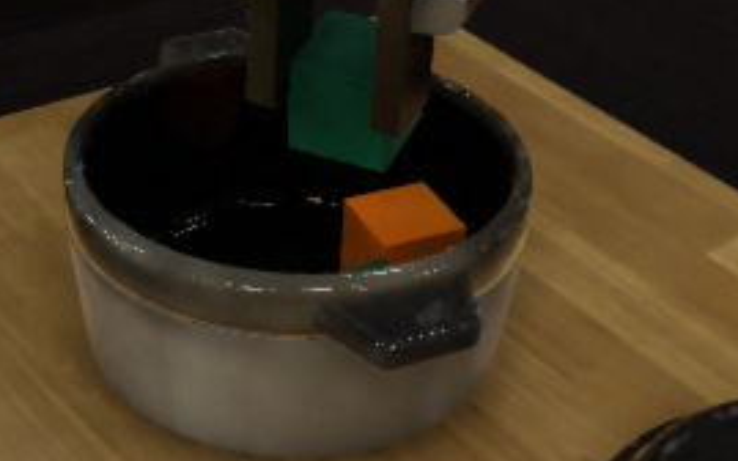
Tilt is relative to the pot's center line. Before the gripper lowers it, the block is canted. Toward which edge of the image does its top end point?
Left
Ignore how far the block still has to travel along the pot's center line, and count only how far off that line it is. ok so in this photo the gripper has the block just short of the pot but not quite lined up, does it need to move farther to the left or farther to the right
farther to the left
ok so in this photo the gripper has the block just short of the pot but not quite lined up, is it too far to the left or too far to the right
too far to the right
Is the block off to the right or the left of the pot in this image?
The right
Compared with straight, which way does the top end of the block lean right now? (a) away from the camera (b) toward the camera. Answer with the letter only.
b
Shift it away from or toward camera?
Away
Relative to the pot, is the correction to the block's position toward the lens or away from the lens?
Away from the lens
